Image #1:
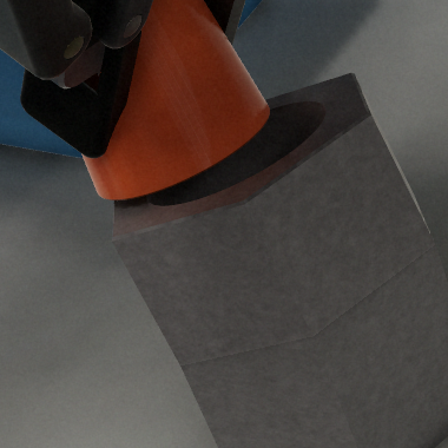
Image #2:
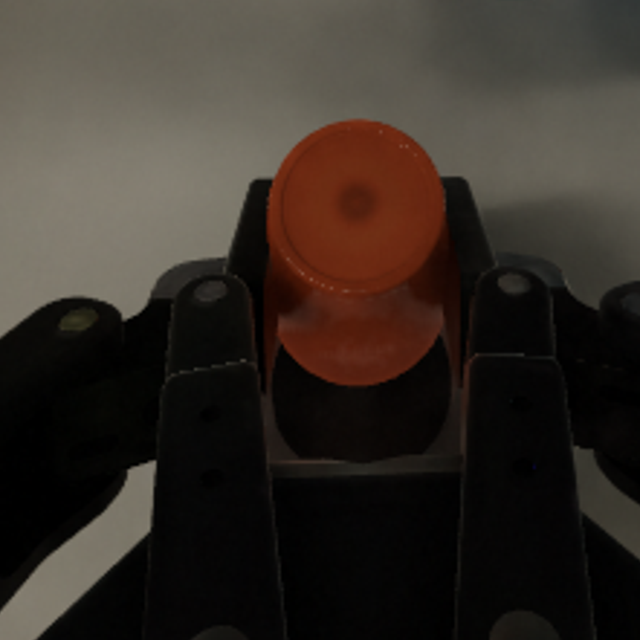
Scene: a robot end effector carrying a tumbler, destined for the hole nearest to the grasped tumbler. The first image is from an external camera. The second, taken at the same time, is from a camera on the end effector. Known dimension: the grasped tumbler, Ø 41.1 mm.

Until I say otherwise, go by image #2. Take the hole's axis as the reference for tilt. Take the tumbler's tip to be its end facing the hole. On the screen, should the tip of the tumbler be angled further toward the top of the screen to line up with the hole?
No
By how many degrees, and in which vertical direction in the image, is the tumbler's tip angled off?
2° up
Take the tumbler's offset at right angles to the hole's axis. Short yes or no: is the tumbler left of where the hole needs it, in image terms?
Yes
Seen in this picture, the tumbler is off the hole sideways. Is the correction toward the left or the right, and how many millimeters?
Toward the right, 0.9 mm
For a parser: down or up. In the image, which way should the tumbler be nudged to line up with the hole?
down
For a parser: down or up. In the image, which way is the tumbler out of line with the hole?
up
